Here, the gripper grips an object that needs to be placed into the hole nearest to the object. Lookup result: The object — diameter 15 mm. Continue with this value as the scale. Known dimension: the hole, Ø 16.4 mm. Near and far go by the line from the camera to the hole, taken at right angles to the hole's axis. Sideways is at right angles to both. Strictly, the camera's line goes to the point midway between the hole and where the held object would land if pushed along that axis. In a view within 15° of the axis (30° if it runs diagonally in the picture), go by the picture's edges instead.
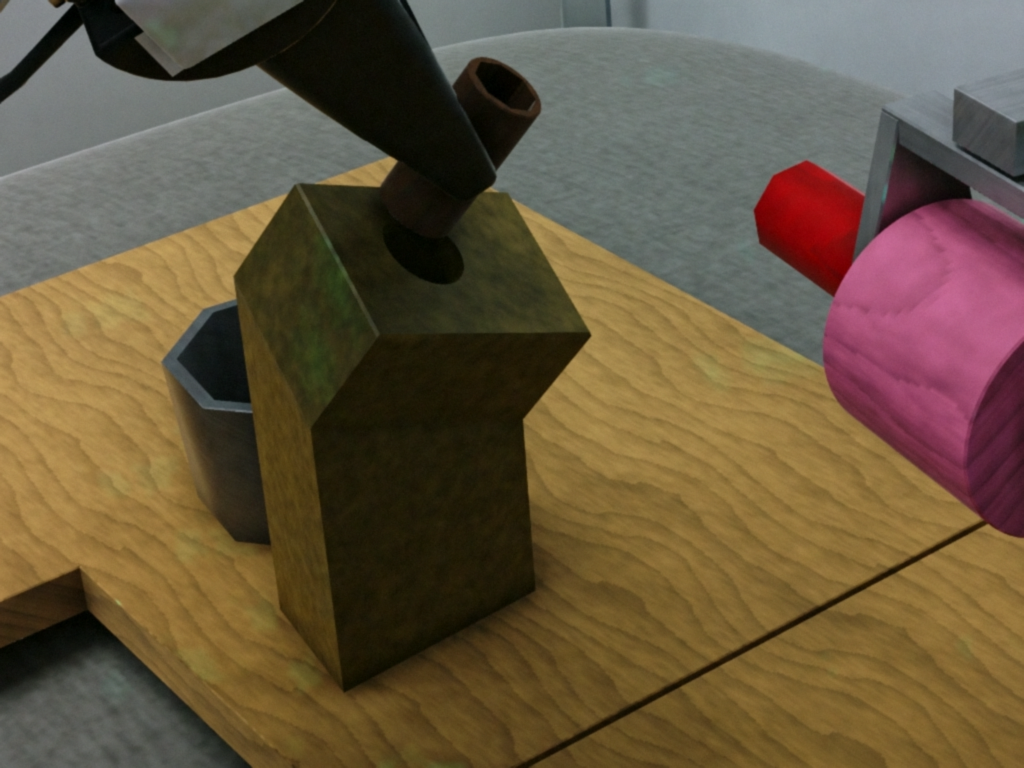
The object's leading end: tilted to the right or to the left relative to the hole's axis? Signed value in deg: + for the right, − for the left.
-1
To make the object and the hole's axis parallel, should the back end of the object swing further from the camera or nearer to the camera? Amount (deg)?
4° nearer
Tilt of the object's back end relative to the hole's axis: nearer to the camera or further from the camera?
Further
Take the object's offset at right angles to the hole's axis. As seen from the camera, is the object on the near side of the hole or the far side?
far
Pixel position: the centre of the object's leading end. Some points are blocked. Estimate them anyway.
(415, 208)
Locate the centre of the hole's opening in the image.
(423, 249)
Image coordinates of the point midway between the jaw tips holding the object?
(474, 135)
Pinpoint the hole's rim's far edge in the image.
(438, 228)
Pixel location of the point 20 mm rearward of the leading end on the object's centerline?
(474, 128)
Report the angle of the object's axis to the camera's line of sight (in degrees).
60
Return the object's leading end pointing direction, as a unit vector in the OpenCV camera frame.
[-0.54, 0.66, 0.53]
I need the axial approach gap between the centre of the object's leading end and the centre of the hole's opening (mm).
2
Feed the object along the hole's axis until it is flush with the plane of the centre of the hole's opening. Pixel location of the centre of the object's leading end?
(409, 217)
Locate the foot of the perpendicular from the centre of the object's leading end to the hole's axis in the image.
(429, 240)
